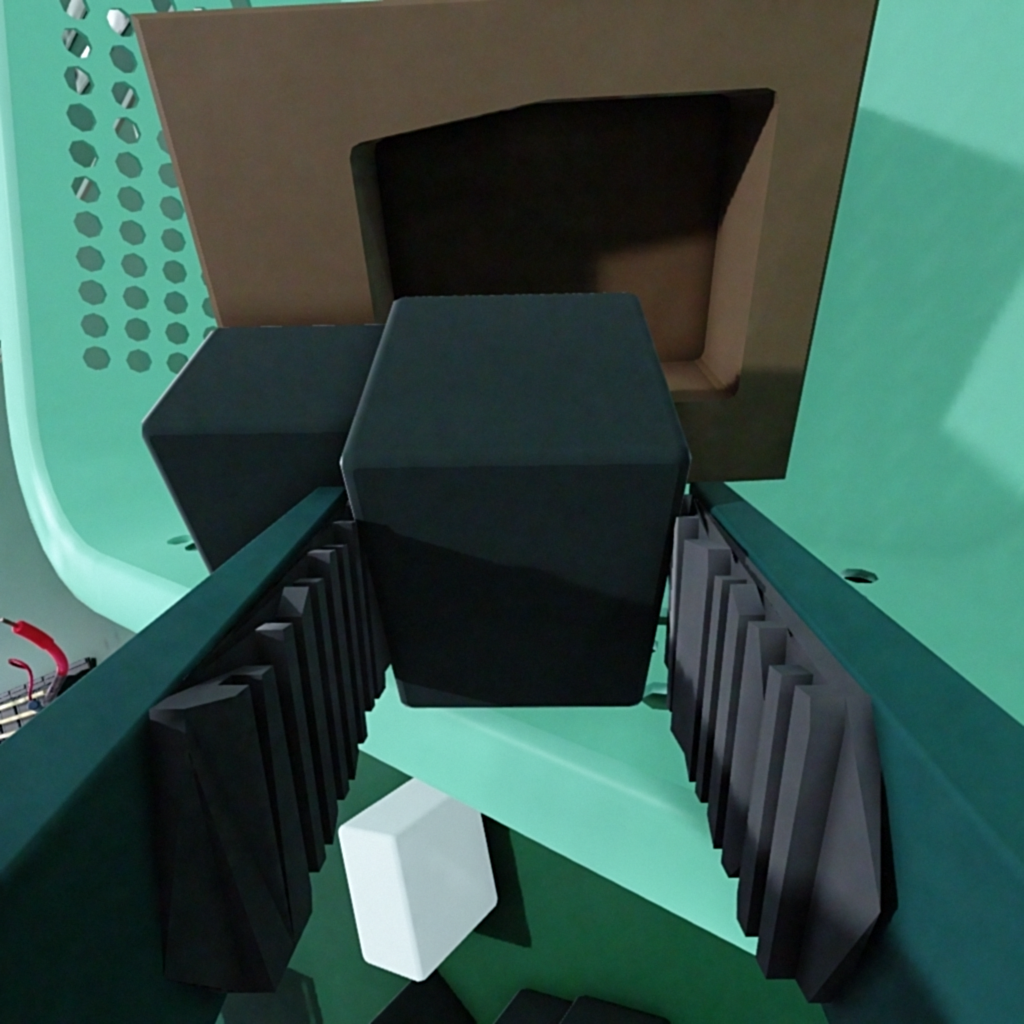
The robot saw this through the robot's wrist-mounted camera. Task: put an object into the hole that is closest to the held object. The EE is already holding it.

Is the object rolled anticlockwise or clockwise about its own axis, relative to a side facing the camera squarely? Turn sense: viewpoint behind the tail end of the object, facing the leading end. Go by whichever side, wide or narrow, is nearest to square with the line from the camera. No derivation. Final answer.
Anticlockwise
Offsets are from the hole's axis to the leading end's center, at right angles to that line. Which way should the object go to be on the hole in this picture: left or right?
right
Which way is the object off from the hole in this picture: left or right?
left
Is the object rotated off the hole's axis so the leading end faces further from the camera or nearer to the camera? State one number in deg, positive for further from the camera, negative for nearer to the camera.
-10.7
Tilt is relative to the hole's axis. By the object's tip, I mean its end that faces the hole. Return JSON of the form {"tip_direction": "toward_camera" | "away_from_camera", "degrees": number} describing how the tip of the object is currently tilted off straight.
{"tip_direction": "toward_camera", "degrees": 10.7}
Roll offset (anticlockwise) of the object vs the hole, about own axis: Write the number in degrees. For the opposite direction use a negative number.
-1.2
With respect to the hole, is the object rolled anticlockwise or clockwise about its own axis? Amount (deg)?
Clockwise, 1.2°
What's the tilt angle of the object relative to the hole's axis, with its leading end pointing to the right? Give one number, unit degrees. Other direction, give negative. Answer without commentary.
1.5
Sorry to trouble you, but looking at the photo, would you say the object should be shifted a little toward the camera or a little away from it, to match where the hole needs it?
toward
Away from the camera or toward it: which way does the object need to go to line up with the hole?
toward
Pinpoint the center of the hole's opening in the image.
[562, 271]
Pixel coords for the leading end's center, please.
[435, 428]
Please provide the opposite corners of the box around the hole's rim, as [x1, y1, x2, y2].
[351, 88, 772, 408]
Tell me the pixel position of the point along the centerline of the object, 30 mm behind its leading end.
[413, 561]
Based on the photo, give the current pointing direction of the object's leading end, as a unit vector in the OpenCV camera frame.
[0.01, -0.67, 0.75]
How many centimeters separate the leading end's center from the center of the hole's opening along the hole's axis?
Unclear when looking along the axis: roughly 0.50 to 1.80 cm. A look from the side would help.
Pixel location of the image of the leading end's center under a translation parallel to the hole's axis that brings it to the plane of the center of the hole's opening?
[442, 397]
